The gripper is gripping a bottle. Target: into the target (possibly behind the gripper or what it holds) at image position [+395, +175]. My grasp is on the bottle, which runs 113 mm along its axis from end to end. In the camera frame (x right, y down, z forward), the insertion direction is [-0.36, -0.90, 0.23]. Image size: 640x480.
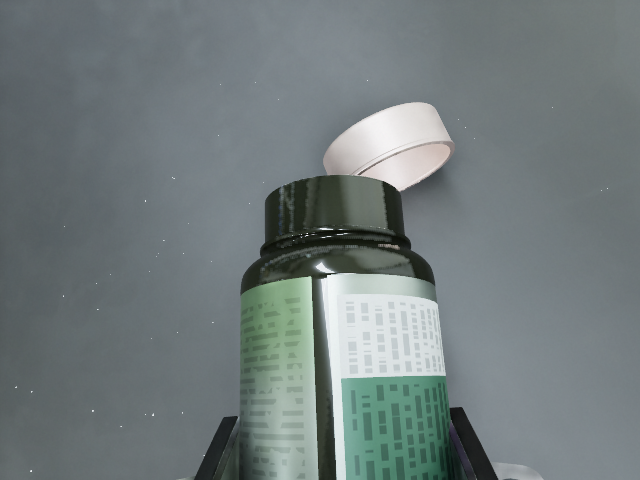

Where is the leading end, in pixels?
[332, 203]
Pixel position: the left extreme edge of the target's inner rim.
[342, 199]
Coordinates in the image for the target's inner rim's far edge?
[399, 191]
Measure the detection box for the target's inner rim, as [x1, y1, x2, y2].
[343, 144, 450, 202]
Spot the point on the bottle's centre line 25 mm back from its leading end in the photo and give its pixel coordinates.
[336, 272]
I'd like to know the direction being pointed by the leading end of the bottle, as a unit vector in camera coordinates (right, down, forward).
[-0.04, -0.95, 0.30]
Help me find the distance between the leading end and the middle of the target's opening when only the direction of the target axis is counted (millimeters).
10.9 mm
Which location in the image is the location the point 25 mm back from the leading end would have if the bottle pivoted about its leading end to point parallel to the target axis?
[359, 268]
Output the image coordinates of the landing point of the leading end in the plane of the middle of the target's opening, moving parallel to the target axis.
[321, 176]
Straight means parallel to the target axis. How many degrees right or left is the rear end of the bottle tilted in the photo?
18° left.
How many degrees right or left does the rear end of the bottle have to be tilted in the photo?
18° right.
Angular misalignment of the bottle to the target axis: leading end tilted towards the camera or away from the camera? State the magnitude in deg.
away, 7°
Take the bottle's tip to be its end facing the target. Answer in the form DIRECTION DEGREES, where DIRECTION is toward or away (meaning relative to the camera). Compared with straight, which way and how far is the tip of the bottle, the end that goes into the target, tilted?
away 7
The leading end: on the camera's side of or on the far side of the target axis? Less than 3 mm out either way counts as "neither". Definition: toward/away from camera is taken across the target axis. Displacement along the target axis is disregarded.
camera's side
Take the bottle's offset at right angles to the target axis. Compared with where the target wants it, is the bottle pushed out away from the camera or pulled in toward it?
Pulled in
